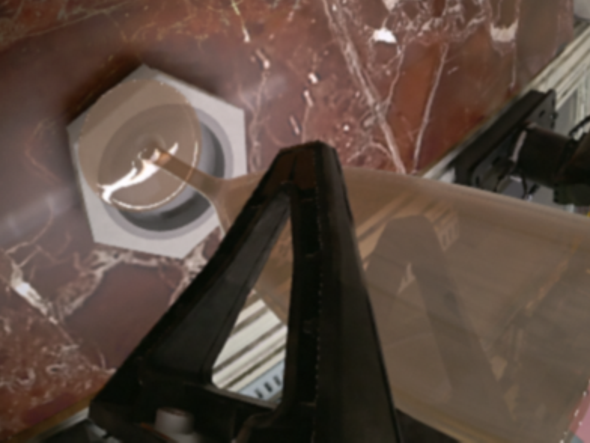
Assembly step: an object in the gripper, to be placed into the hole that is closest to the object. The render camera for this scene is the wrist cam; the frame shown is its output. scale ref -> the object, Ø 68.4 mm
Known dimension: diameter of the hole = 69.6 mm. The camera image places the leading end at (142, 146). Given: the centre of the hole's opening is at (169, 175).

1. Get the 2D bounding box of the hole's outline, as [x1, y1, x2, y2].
[108, 114, 224, 231]
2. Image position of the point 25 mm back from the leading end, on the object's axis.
(161, 158)
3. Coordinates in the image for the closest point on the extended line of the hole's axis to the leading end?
(173, 180)
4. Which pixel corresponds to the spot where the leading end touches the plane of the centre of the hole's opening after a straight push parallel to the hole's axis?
(138, 142)
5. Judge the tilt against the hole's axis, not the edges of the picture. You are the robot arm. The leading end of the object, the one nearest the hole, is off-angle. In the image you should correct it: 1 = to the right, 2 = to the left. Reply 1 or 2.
1
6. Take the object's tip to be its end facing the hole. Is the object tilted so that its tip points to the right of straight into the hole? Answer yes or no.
no
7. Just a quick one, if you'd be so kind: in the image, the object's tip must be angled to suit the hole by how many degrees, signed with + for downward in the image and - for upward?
-5°
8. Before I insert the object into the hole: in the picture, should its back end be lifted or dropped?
Dropped
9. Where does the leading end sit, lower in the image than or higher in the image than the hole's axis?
Higher
